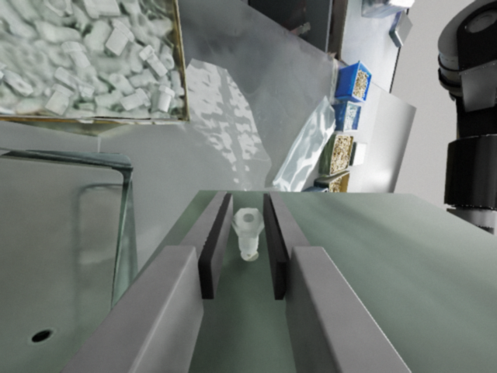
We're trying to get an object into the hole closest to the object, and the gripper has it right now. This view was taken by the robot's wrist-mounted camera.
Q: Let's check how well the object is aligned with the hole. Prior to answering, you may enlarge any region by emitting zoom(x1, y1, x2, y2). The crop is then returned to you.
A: zoom(200, 190, 310, 300)
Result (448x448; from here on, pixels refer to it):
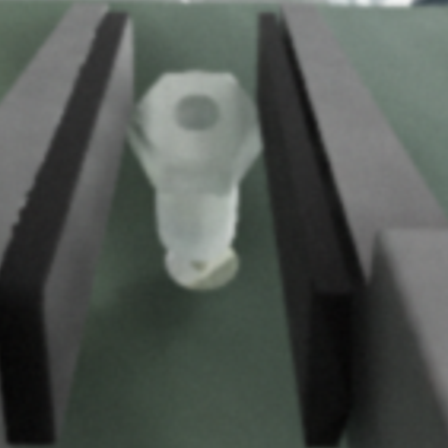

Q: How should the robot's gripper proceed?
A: Tilt the object's back end 14° further from the camera, pivoting on its leading end. Shift the object 1 mm to the right and 4 mm further from the camera. Then guide it straight in.

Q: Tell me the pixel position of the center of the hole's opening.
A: (202, 259)

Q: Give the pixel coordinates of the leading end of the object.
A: (196, 227)

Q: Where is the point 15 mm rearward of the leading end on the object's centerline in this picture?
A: (196, 163)

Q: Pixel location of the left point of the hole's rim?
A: (165, 259)

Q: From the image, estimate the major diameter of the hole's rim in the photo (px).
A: 73 px

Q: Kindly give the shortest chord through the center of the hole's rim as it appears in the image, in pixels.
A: 58 px

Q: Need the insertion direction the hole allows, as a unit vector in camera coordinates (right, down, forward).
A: [0.00, 0.91, 0.41]

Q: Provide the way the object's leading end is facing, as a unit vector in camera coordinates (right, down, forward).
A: [0.00, 0.78, 0.62]

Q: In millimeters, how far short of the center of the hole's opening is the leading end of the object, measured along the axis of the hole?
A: 10 mm

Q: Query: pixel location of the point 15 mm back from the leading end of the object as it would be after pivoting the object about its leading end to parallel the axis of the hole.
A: (196, 142)

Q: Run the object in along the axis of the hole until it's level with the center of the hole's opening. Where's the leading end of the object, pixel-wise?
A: (196, 279)
